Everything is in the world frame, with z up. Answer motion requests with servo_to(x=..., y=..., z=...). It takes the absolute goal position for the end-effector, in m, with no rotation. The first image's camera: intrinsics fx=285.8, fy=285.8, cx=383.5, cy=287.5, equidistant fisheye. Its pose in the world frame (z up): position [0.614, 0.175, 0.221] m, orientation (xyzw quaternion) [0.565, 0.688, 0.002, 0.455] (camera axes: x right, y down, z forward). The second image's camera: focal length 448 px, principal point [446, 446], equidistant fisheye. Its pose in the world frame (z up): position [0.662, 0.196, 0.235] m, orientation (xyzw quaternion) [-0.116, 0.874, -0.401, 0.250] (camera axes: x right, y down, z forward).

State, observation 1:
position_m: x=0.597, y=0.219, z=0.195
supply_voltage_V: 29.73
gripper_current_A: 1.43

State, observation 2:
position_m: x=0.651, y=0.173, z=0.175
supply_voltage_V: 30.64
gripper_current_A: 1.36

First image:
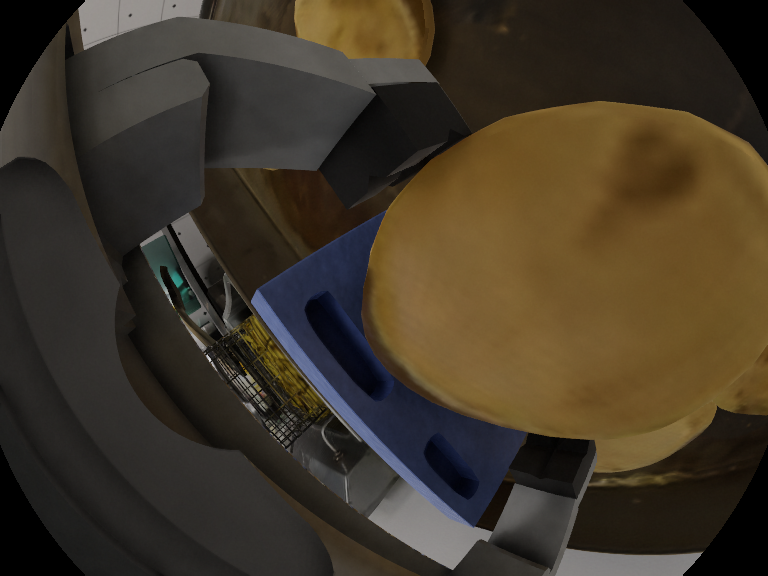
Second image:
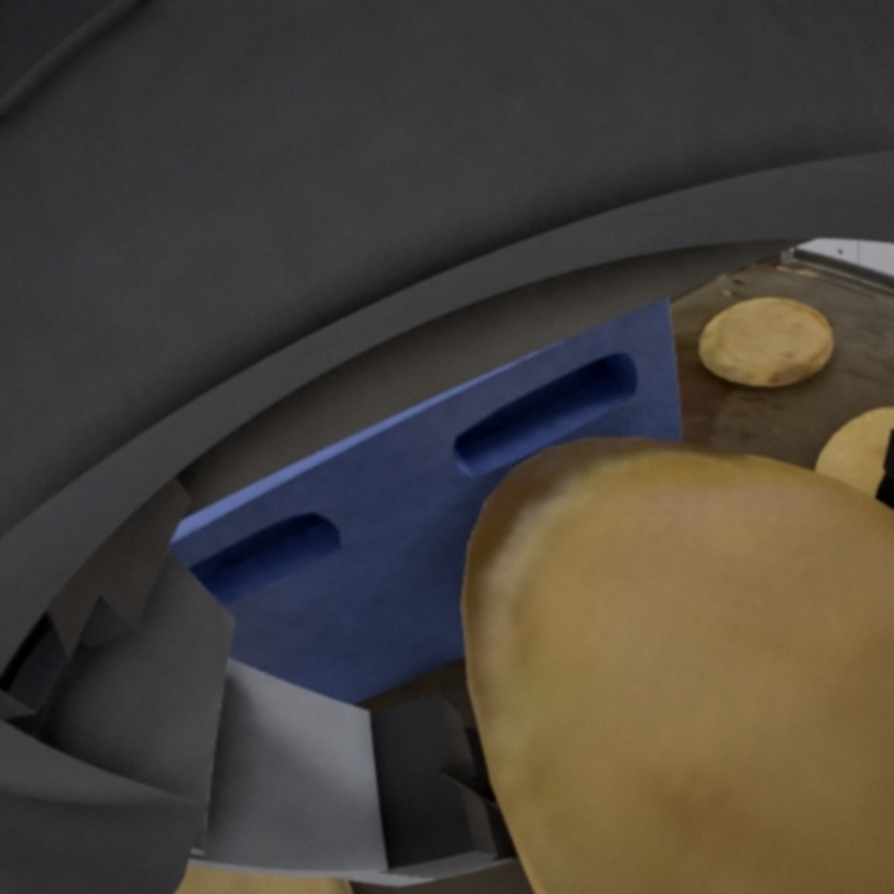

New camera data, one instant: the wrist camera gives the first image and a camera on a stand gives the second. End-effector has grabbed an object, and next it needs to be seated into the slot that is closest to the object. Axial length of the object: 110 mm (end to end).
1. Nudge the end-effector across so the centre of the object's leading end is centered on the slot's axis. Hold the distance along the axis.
servo_to(x=0.644, y=0.167, z=0.181)
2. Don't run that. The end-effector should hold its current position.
servo_to(x=0.651, y=0.173, z=0.175)
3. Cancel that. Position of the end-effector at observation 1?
x=0.597, y=0.219, z=0.195
